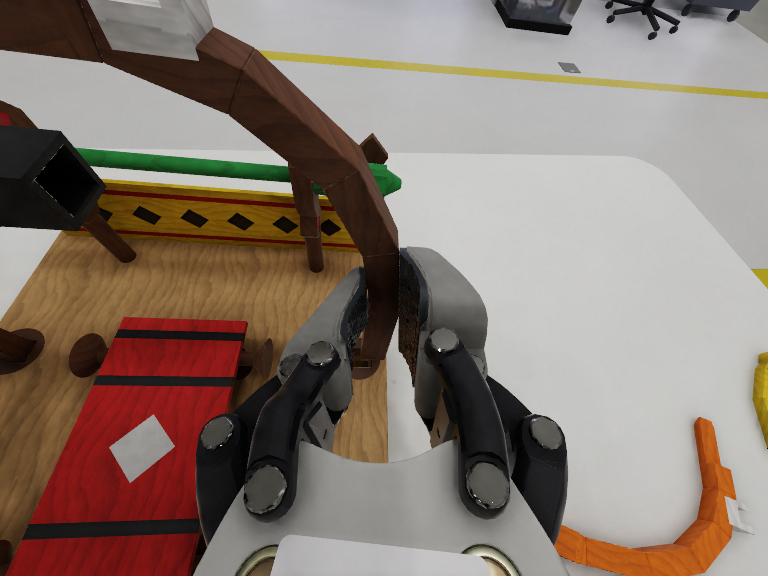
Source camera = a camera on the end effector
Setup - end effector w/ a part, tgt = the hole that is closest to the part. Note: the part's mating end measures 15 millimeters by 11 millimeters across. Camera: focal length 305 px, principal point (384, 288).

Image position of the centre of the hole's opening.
(359, 358)
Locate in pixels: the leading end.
(372, 353)
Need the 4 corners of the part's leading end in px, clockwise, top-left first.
(361, 345), (382, 346), (382, 360), (361, 360)
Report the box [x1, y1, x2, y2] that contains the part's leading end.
[361, 345, 382, 360]
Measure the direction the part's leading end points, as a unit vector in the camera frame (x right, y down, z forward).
[-0.12, 0.56, 0.82]
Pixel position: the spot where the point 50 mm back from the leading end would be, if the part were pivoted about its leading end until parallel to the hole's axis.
(380, 321)
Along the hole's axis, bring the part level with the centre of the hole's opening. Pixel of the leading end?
(371, 356)
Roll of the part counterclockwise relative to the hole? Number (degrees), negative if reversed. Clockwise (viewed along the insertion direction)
-1
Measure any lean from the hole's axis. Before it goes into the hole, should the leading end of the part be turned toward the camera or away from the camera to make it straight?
away
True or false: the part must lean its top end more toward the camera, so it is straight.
True
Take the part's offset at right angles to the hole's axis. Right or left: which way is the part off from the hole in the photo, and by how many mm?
Right, 7.6 mm
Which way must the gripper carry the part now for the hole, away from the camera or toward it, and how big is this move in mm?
Toward the camera, 2.5 mm.
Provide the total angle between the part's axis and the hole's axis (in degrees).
4 deg
